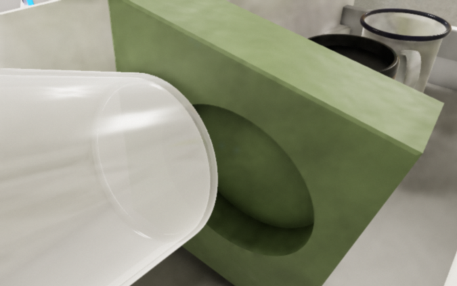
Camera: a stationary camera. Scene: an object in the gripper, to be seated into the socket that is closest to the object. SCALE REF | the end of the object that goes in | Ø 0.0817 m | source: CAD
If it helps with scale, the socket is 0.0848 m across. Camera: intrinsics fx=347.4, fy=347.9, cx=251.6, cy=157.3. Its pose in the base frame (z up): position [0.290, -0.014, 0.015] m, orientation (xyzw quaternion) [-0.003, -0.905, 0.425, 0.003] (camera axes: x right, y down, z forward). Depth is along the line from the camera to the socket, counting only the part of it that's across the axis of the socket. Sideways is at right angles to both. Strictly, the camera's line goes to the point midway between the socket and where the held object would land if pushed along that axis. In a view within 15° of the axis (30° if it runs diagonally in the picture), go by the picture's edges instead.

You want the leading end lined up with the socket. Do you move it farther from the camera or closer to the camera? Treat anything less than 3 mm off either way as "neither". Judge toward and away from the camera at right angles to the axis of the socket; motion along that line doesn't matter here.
Closer

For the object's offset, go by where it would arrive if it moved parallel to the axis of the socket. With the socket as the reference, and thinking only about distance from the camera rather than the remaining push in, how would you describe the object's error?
Further from the camera than the target

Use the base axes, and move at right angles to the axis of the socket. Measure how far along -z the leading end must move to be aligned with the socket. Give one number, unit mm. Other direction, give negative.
10.4

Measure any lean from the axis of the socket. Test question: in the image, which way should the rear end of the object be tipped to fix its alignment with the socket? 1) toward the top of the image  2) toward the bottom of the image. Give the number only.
2

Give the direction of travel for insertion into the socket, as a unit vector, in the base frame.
[-0.55, -0.83, 0.00]

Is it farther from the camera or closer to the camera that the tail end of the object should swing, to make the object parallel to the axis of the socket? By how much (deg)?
16° farther

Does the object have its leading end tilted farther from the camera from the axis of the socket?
Yes

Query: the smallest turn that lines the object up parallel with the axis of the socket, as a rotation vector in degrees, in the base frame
[-17, 11, 0]

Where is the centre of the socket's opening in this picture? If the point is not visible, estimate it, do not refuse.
(230, 187)

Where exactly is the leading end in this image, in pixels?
(149, 161)

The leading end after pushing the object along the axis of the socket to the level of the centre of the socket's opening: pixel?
(171, 144)

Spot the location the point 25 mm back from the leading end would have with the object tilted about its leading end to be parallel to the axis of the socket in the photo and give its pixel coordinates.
(104, 194)
